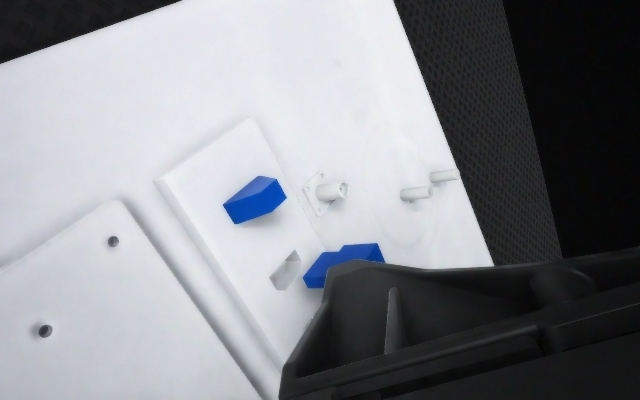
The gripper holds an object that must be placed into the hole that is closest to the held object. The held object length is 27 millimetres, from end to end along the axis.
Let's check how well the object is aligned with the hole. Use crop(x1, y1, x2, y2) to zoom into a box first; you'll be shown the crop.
crop(240, 220, 340, 320)
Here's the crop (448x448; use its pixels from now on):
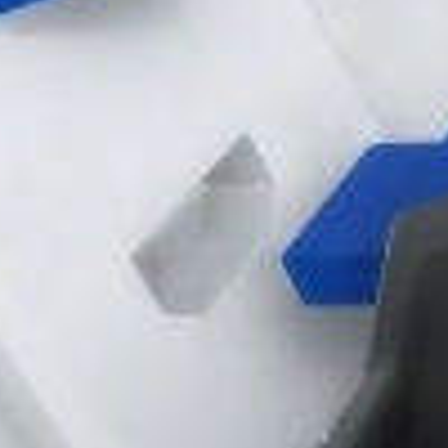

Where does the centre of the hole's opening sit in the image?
[216, 233]

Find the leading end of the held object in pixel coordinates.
[344, 235]

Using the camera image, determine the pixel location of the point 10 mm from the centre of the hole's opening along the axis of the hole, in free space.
[290, 235]

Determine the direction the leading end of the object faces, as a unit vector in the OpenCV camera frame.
[-0.78, 0.11, 0.61]

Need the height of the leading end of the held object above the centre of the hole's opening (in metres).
0.0116 m

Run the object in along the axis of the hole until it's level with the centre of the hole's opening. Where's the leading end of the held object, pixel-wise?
[257, 233]

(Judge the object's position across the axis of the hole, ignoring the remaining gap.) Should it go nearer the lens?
Yes

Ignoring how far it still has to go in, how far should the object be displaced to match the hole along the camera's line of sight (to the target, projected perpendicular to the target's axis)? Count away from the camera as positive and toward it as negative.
-5.5 mm

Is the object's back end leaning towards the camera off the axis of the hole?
No
